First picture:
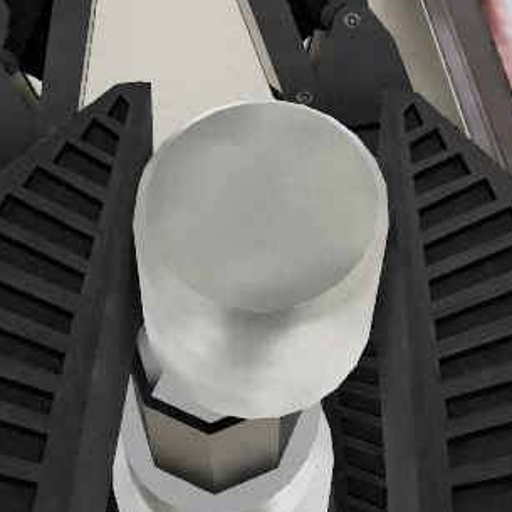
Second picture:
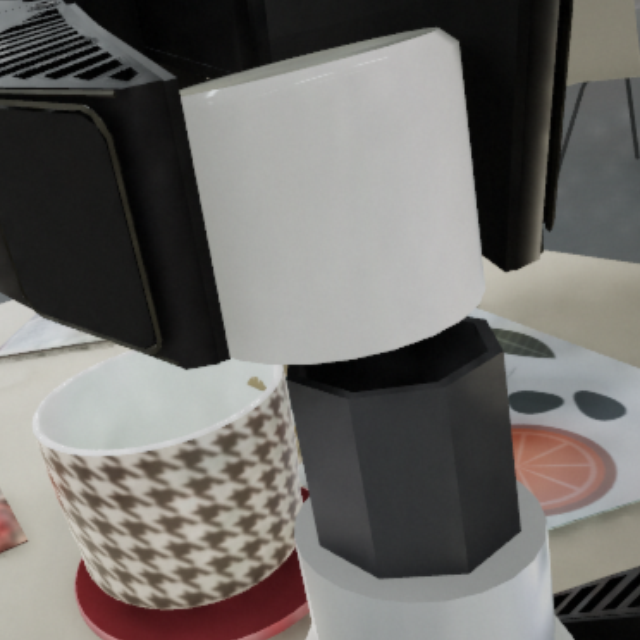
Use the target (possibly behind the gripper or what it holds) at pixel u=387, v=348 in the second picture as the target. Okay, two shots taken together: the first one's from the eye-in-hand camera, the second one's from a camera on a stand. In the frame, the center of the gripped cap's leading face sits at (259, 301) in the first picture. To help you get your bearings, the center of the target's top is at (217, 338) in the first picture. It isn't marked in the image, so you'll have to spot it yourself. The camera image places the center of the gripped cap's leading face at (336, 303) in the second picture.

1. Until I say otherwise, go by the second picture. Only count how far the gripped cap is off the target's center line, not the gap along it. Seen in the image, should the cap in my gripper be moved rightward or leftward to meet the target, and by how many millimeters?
Rightward, 5 mm
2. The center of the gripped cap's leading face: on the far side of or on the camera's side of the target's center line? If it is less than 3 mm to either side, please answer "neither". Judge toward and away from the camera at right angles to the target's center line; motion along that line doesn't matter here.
Camera's side
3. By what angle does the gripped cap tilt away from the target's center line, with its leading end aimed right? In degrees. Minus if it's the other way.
0.4
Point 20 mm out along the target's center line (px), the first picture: (212, 269)
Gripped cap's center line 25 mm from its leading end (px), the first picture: (262, 201)
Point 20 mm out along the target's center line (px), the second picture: (361, 180)
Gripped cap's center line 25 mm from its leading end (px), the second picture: (294, 70)
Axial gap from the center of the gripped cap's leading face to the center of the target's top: 8 mm
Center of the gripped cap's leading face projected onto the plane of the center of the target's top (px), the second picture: (347, 367)
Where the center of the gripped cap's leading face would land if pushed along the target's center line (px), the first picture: (259, 327)
